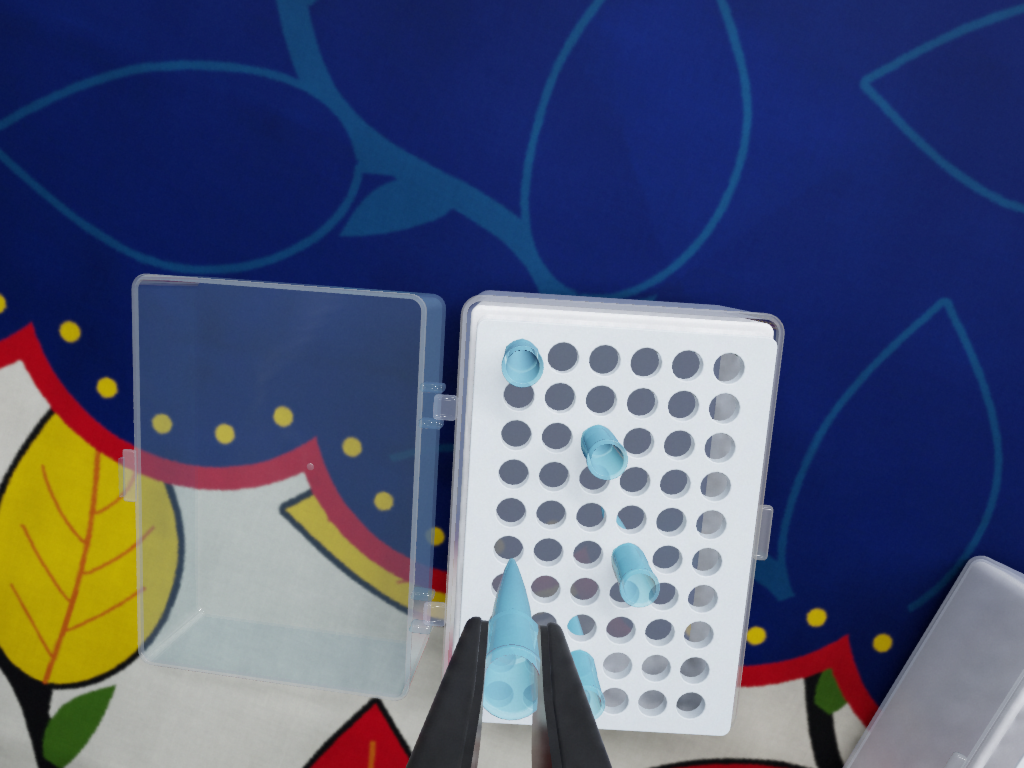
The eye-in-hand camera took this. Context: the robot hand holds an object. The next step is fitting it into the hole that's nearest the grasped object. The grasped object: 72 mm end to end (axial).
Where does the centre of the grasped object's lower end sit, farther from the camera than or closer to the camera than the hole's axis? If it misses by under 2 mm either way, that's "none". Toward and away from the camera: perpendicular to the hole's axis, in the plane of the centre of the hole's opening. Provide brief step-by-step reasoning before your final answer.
Leading end at (511, 561), hole at (510, 512)
Gap along the axis ≈ 32.6 mm
Pushed straight in, it lands at (511, 512)
Its miss has a component of 0.1 px closer to the camera
Scale that way ≈ 3.64 px/mm
Offset = 0.1 / 3.64 = 0.0 mm
Answer: none
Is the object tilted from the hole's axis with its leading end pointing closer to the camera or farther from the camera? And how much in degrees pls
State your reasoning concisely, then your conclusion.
If it were straight, the object would be seen about 23° from end-on
It's seen about 13° from end-on
Its back end leans 23 - 13 = 10° closer to the camera, so its leading end points farther from the camera
Answer: Farther, 10°
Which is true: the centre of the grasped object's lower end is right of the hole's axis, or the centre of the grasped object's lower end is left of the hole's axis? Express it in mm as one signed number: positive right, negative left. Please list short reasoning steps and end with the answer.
Leading end at (511, 561), hole at (510, 512)
Gap along the axis ≈ 32.6 mm
Pushed straight in, it lands at (511, 512)
Its miss has a component of 0.7 px right
Scale that way ≈ 3.8 px/mm
Offset = 0.7 / 3.8 = 0.2 mm
Answer: 0.2
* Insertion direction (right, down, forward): [0.00, -0.17, 0.98]
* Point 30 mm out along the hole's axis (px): (510, 557)
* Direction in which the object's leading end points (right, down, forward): [0.00, 0.00, 1.00]
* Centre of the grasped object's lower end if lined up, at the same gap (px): (510, 561)
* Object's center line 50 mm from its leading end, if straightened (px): (512, 683)
